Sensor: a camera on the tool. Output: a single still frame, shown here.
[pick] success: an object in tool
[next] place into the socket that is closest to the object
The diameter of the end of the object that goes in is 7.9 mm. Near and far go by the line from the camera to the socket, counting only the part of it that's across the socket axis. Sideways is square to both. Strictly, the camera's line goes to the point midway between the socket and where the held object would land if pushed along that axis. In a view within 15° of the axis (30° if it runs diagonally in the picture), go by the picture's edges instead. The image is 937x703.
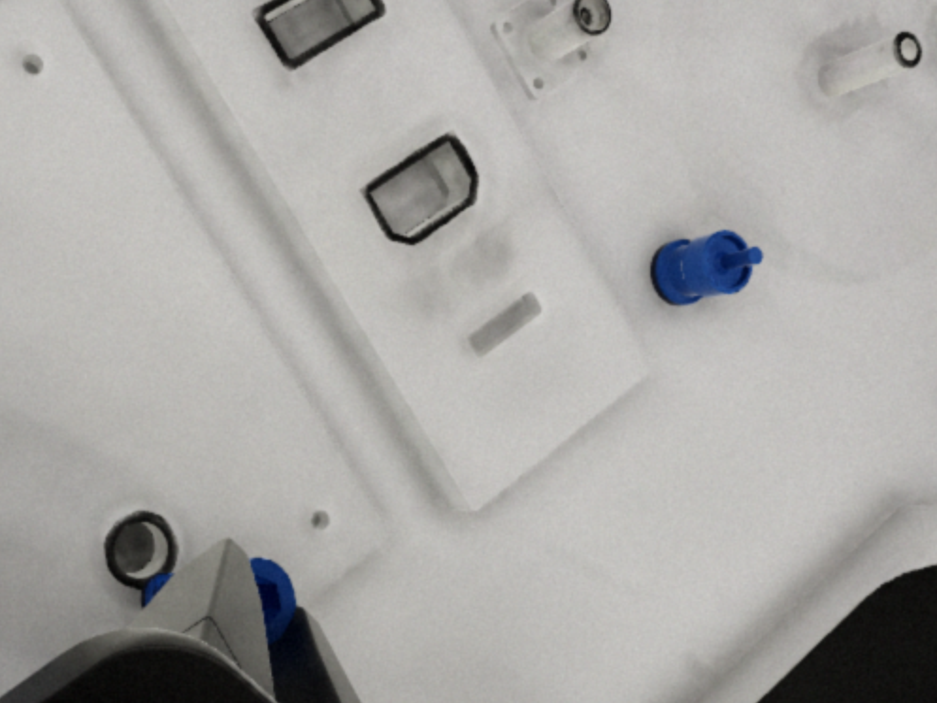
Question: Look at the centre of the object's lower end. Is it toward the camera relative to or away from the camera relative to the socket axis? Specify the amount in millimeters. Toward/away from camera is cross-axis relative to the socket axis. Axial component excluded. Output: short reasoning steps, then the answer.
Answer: Leading end at [161, 598], socket at [141, 550]
Gap along the axis ≈ 4.6 mm
Pushed straight in, it lands at [153, 594]
Its miss has a component of 27.0 px away from the camera
Scale that way ≈ 5.83 px/mm
Offset = 27.0 / 5.83 = 4.6 mm
Answer: Away, 4.6 mm
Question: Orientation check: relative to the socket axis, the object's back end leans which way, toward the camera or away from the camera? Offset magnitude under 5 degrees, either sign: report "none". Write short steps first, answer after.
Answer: If it were straight, the object would be seen about 17° from end-on
It's seen about 30° from end-on
Its back end leans 30 - 17 = 13° away from the camera, so its leading end points toward the camera
Answer: Away
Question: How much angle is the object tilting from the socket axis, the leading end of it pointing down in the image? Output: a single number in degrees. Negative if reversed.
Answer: 10
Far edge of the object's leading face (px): [181, 606]
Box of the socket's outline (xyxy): [114, 522, 168, 578]
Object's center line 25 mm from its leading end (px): [249, 601]
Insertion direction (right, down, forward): [-0.32, 0.03, 0.95]
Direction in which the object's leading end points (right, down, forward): [-0.55, 0.11, 0.83]
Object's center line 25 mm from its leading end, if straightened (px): [209, 619]
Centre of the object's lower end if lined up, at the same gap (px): [148, 552]
